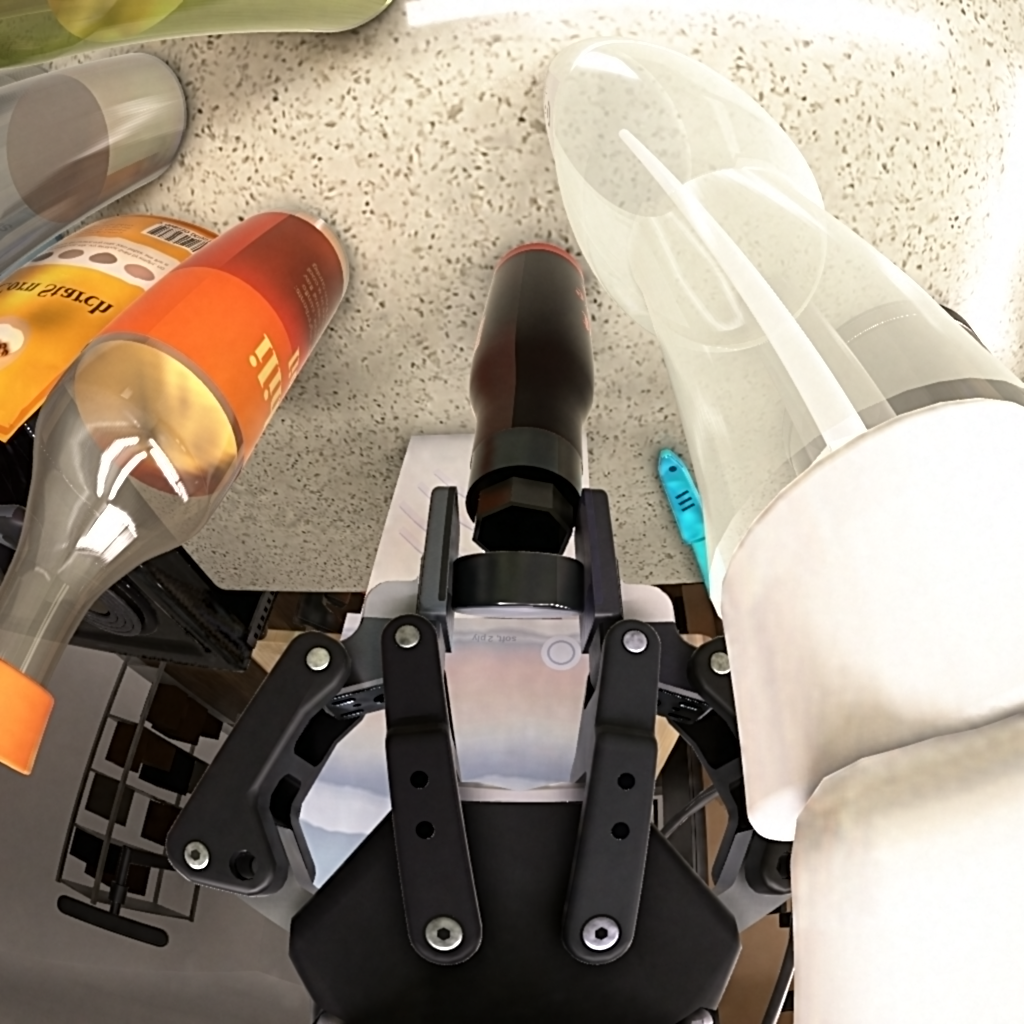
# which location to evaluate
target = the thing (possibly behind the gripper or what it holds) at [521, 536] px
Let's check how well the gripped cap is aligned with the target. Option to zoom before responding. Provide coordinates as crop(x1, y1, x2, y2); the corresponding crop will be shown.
crop(420, 410, 640, 630)
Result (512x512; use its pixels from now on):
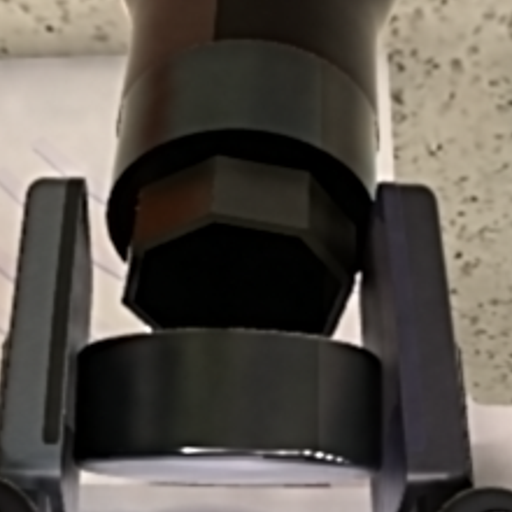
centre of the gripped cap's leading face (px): [228, 357]
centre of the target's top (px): [237, 293]
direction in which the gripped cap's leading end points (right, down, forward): [0.03, -0.96, 0.27]
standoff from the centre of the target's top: 11 mm
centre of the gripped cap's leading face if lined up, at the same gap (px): [231, 373]
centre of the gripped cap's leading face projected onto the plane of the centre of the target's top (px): [234, 277]
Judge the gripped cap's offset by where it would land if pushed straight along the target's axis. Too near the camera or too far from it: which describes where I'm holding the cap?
Too near the camera.
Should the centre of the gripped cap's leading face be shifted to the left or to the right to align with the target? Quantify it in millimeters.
0 mm
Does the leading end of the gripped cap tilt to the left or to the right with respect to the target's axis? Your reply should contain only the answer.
left
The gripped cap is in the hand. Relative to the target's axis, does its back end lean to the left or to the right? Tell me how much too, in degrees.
3° right
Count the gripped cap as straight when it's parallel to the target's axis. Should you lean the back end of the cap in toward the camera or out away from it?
toward
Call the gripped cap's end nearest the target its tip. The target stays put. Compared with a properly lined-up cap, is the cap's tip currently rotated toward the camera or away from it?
The tip is rotated 26° toward the camera.
